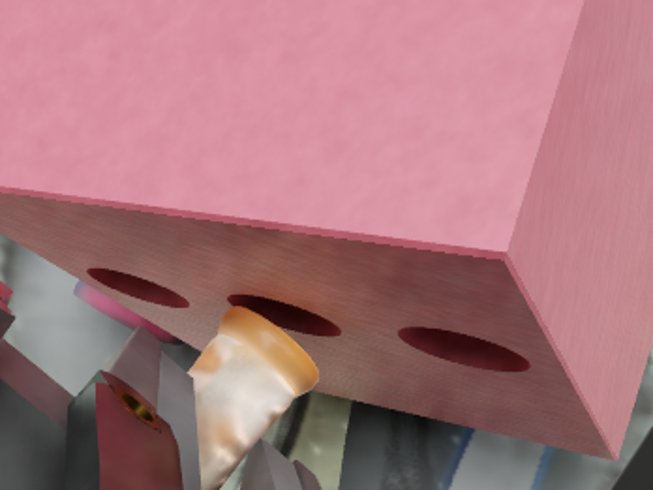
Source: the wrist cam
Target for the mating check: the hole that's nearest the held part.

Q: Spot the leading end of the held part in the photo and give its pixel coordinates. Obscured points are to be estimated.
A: (275,341)

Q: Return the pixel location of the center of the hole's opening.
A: (283,316)

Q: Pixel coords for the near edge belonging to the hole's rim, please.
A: (287,303)

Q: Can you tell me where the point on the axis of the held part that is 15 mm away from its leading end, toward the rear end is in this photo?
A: (220,409)

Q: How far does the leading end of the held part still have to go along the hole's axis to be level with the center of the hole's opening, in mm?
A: 4.6 mm

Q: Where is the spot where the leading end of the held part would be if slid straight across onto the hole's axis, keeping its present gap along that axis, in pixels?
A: (275,341)

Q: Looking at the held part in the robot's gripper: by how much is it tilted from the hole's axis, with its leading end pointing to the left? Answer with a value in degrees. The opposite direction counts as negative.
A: -21

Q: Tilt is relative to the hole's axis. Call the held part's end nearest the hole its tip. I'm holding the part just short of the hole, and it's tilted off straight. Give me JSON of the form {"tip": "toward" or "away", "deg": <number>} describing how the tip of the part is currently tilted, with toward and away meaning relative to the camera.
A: {"tip": "away", "deg": 4}

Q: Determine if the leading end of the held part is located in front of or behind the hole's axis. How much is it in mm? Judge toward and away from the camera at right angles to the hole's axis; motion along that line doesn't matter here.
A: 0.2 mm behind
